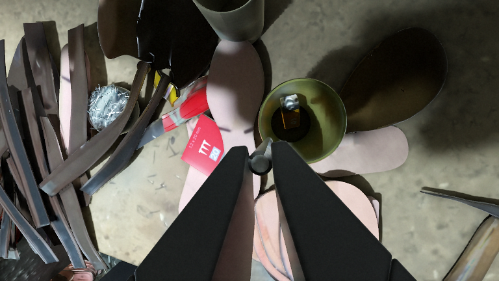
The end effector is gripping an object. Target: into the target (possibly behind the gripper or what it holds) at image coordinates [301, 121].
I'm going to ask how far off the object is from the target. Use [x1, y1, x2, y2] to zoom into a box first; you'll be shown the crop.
[140, 0, 410, 270]
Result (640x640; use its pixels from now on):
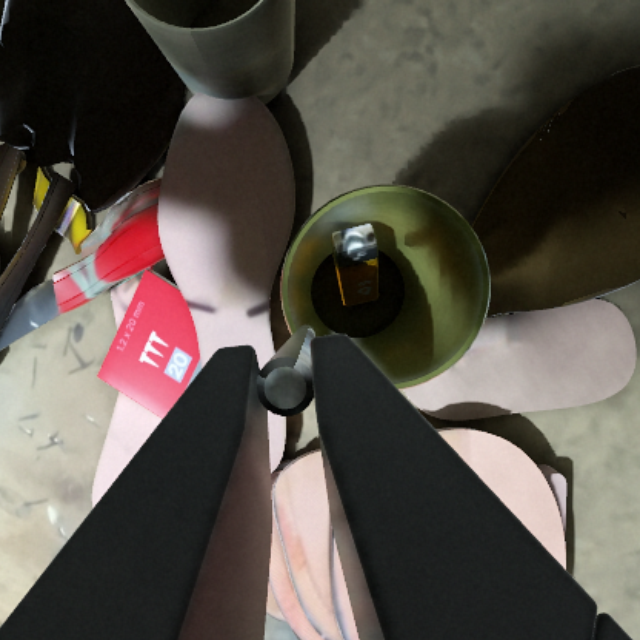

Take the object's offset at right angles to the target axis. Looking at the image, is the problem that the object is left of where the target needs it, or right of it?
It's left of it.

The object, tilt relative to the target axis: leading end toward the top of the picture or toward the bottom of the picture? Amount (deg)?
down, 1°

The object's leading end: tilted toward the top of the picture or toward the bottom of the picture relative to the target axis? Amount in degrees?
down, 1°

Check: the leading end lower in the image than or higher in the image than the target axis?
lower

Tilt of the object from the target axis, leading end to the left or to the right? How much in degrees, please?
0°

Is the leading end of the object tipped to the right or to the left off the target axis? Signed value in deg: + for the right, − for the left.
0
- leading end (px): (306, 333)
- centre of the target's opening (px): (384, 289)
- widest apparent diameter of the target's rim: 200 px
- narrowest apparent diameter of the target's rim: 195 px
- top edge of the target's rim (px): (385, 188)
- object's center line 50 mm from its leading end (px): (303, 341)
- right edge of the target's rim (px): (485, 288)
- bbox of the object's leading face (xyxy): [297, 324, 315, 342]
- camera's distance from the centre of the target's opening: 20.8 cm
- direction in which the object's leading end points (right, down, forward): [0.10, -0.04, 0.99]
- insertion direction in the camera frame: [0.09, -0.06, 0.99]

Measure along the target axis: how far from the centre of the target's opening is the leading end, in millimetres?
Can't tell exactly from nearly end-on: about 6 to 28 mm. A look from the side would settle it.
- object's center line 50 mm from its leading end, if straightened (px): (304, 346)
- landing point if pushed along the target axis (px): (306, 331)
